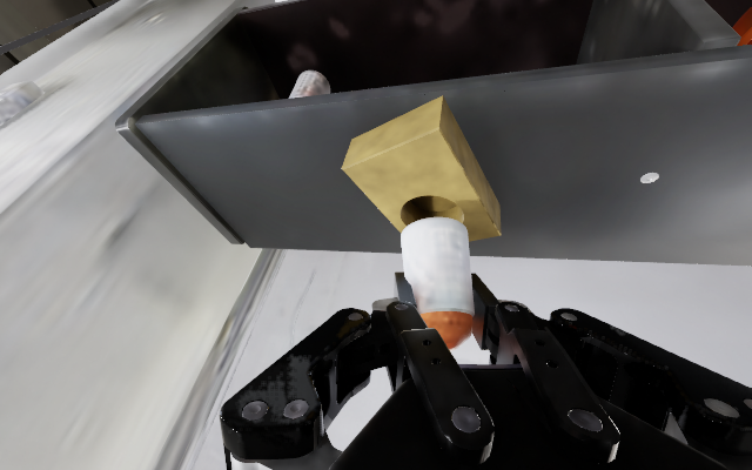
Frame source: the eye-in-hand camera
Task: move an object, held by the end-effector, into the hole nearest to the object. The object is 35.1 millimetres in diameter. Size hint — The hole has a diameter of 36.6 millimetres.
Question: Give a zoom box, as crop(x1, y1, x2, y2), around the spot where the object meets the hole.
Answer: crop(270, 110, 530, 370)
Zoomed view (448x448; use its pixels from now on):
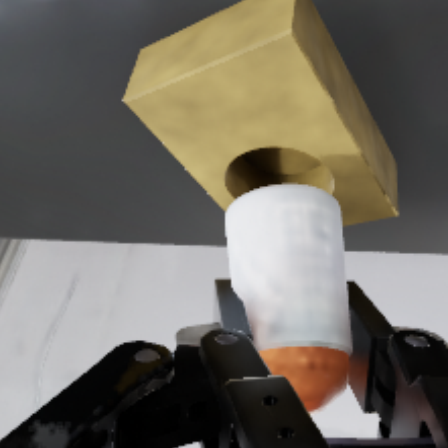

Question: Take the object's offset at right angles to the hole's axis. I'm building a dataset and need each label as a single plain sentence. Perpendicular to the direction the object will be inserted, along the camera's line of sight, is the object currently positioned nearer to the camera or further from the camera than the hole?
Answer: It is positioned nearer to the camera.

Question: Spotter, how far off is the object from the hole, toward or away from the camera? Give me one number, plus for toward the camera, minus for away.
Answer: +6.7 mm
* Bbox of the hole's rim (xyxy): [224, 147, 333, 215]
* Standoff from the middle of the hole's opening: 15.4 mm
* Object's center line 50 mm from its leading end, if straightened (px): (264, 364)
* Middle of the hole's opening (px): (277, 184)

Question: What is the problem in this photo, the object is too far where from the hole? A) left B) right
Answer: B
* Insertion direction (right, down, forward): [0.19, -0.81, 0.56]
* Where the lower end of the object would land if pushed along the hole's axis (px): (285, 171)
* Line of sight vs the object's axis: 62 degrees

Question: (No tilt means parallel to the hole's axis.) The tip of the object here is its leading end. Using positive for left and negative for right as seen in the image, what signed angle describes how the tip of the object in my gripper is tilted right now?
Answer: 10°

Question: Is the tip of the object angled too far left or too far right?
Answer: Too far left
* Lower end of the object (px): (281, 209)
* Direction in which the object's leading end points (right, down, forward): [0.00, -0.89, 0.46]

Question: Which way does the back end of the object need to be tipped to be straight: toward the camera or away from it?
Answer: The back end needs to be tipped toward the camera.

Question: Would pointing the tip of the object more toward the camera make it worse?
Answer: Yes
